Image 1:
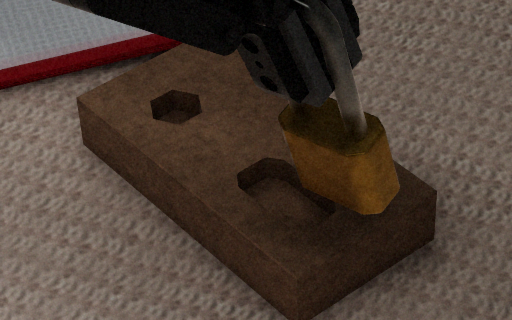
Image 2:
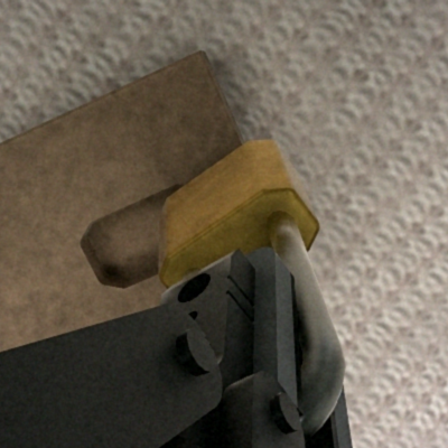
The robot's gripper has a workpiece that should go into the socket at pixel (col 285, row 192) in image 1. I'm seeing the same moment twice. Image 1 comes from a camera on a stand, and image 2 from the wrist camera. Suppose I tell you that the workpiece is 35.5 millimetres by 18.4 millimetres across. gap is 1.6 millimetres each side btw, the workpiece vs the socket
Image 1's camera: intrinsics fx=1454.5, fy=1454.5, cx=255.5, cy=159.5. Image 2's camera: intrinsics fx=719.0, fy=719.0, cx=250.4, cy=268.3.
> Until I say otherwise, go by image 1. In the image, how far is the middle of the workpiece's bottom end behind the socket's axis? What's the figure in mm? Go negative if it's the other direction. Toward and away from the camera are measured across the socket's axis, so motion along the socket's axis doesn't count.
-17
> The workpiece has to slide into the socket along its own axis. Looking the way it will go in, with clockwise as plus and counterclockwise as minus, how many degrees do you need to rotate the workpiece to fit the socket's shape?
+12°
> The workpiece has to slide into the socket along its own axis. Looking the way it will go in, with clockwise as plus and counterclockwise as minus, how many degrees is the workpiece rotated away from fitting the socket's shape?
-12°
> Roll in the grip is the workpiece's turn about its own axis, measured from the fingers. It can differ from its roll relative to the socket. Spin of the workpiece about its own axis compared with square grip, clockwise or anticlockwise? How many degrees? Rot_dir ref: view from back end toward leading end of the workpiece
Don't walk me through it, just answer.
1 deg anticlockwise
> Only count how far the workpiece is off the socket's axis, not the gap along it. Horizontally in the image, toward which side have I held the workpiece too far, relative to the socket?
The right.
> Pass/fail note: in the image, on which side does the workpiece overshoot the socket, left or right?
Right
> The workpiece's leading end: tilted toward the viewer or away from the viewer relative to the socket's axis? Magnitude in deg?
9 deg away
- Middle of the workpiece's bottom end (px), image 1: (348, 182)
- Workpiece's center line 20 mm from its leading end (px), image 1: (336, 145)
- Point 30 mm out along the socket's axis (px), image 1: (283, 127)
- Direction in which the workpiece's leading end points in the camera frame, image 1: [0.23, 0.62, 0.75]
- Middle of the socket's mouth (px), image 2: (150, 237)
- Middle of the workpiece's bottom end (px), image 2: (228, 195)
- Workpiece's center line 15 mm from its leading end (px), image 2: (232, 221)
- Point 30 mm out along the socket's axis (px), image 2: (134, 265)
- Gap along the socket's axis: 20 mm
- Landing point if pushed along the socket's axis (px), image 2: (229, 183)
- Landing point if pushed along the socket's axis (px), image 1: (347, 225)
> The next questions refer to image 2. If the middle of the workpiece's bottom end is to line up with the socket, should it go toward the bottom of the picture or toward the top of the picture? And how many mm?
15 mm down
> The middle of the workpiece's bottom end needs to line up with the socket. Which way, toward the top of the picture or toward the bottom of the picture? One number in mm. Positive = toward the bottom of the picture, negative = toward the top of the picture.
15
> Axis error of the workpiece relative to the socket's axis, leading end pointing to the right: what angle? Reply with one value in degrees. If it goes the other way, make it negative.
-5
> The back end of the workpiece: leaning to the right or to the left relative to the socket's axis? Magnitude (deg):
5 deg right
